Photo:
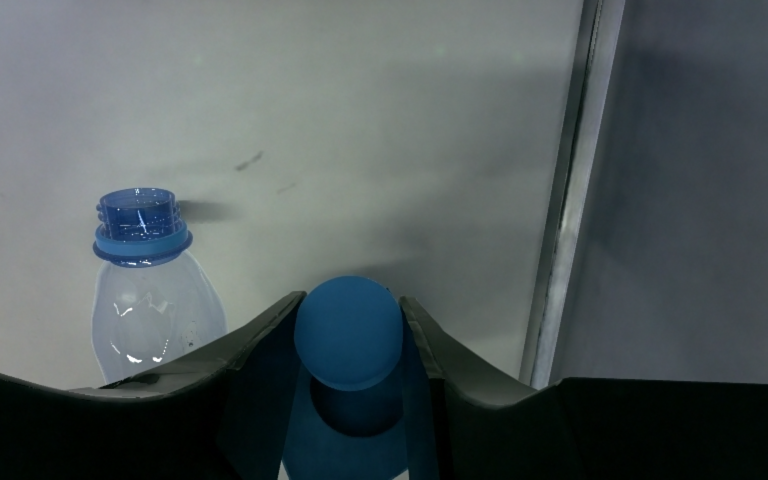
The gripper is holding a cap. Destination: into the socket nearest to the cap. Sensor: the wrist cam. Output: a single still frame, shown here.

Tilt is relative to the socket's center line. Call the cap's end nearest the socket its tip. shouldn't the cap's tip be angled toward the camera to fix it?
yes
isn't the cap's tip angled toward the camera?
no
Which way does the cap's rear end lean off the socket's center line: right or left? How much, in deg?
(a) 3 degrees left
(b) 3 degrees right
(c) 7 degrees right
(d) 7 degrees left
d
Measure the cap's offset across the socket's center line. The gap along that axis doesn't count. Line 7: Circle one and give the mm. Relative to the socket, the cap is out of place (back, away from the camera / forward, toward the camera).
Back, away from the camera, 5 mm
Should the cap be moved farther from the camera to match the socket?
No
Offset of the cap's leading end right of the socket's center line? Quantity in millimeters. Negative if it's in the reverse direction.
-6
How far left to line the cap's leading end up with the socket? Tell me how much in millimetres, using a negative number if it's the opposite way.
-6
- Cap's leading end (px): (351, 336)
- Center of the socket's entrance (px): (361, 381)
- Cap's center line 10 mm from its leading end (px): (348, 328)
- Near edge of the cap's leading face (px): (340, 390)
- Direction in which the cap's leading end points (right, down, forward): [0.02, 0.44, 0.90]
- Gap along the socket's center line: 27 mm
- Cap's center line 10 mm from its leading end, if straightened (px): (353, 323)
